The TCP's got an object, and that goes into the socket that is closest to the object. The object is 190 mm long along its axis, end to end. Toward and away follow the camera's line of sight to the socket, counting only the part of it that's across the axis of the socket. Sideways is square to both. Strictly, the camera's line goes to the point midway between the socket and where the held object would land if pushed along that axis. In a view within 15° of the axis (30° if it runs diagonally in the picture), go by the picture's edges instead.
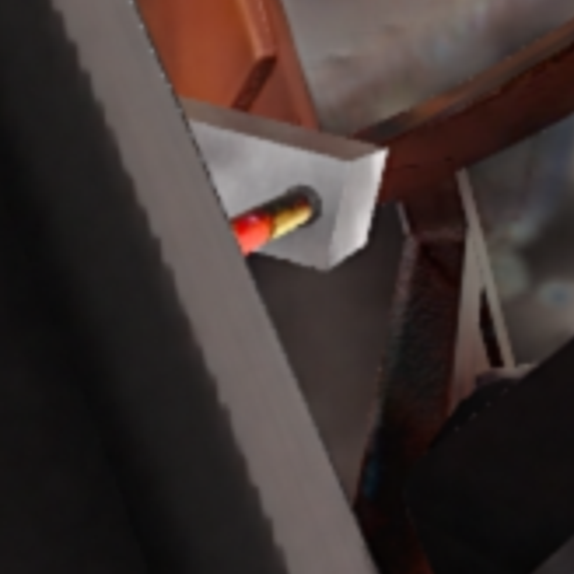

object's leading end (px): [298, 205]
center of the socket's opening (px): [301, 205]
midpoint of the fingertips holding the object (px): [113, 295]
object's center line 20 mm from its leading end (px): [256, 226]
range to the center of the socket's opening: 24.0 cm
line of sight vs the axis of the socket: 18°
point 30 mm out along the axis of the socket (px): [259, 224]

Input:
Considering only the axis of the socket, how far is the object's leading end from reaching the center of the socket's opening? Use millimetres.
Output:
Unclear at this size: about 7 to 32 mm. A closer look would help.
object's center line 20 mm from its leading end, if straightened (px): [268, 218]
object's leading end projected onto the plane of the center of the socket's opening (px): [318, 196]

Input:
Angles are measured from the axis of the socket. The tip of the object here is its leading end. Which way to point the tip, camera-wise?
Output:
Away from the camera.

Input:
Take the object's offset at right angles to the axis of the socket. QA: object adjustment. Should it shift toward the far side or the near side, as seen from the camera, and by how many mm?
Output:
Far side, 4.3 mm

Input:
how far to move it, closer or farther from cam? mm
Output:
farther, 4.3 mm

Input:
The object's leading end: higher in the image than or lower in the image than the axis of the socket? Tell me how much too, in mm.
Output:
higher, 0.3 mm

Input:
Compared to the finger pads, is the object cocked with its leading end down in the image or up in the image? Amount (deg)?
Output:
down, 17°
